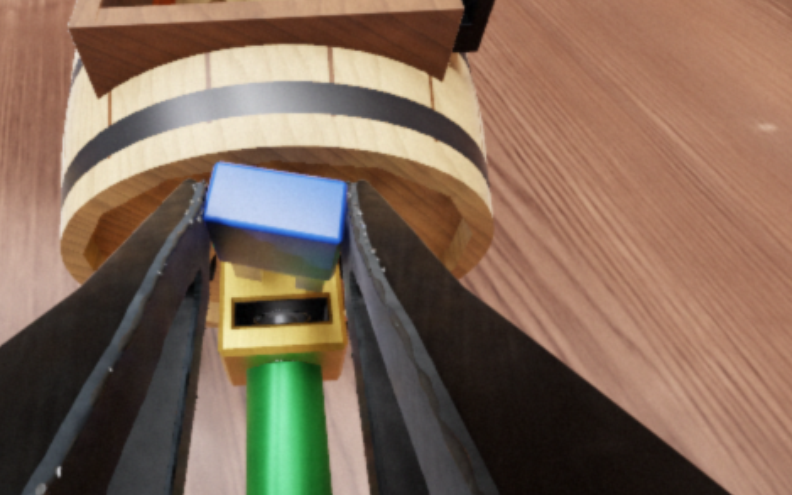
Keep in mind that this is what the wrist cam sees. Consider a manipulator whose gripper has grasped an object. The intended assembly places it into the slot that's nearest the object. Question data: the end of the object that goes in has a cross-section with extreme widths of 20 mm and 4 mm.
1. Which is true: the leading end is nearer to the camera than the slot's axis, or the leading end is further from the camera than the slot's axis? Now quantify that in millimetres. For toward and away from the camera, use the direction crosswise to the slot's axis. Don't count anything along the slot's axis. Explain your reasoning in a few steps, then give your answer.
Leading end at (280, 278), slot at (281, 310)
Gap along the axis ≈ 1.5 mm
Pushed straight in, it lands at (280, 281)
Its miss has a component of 29.5 px further from the camera
Scale that way ≈ 4.74 px/mm
Offset = 29.5 / 4.74 = 6.2 mm
Answer: further, 6.2 mm

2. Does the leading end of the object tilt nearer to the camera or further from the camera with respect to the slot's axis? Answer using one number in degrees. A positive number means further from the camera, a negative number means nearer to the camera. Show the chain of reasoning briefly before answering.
If it were straight, the object would be seen about 20° from end-on
It's seen about 13° from end-on
Its top leans 20 - 13 = 7° nearer to the camera, so its leading end points further from the camera
Answer: 7

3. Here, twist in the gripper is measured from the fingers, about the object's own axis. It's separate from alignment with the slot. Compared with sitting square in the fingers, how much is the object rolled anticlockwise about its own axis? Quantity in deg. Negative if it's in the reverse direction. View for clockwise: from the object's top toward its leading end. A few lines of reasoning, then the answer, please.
Across its leading end, its midline runs from (239, 271) to (321, 286)
Square in the fingers, that would run from (238, 278) to (321, 278)
So it's rolled about 9° clockwise
Answer: -9

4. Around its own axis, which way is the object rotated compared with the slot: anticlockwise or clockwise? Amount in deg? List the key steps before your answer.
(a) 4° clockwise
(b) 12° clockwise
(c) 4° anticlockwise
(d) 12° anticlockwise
Across its leading end, its midline runs from (239, 271) to (321, 286)
Matched to the slot, that would run from (238, 280) to (321, 276)
So it's rolled about 12° clockwise
Answer: b
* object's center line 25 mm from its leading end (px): (278, 247)
